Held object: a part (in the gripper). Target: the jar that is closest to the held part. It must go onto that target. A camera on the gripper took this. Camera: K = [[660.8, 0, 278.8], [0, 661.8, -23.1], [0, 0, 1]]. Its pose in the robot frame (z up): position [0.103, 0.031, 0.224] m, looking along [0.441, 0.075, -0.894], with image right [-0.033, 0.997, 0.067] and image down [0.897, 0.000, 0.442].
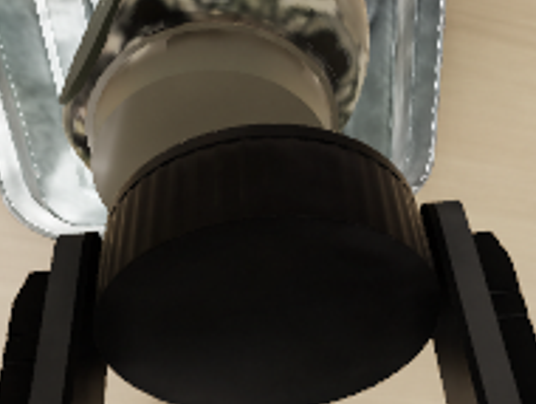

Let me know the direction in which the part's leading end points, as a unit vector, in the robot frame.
[-0.11, -0.01, -0.99]
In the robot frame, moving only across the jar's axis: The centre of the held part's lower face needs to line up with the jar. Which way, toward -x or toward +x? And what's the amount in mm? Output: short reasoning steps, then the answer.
Move to the right ≈ -10.7 mm, along [-0.01, 1.00, 0.00]
Move further from the camera ≈ -0.2 mm, along [1.00, 0.01, 0.00]
x: -10.7 × -0.01 + -0.2 × 1.0 = -0.1 mm
Answer: -x, 0.1 mm
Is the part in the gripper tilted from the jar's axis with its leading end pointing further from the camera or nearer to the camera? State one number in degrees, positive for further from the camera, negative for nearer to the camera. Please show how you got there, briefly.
If it were straight, the part would be seen about 48° from end-on
It's seen about 54° from end-on
Its tail end leans 54 - 48 = 6° further from the camera, so its leading end points nearer to the camera
Answer: -6
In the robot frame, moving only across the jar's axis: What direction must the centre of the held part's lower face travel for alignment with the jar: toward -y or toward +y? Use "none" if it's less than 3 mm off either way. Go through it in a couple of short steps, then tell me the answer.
Move to the right ≈ -10.7 mm, along [-0.01, 1.00, 0.00]
Move further from the camera ≈ -0.2 mm, along [1.00, 0.01, 0.00]
y: -10.7 × 1.0 + -0.2 × 0.01 = -10.7 mm
Answer: -y
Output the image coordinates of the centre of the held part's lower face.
x=263, y=235
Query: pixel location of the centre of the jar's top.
x=213, y=169
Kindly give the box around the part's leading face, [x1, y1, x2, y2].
[105, 122, 416, 323]
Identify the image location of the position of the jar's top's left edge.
x=89, y=173
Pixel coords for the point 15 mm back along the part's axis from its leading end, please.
x=267, y=305
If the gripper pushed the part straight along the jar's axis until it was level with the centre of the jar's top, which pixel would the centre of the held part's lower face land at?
x=259, y=168
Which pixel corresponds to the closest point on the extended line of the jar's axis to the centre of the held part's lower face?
x=210, y=236
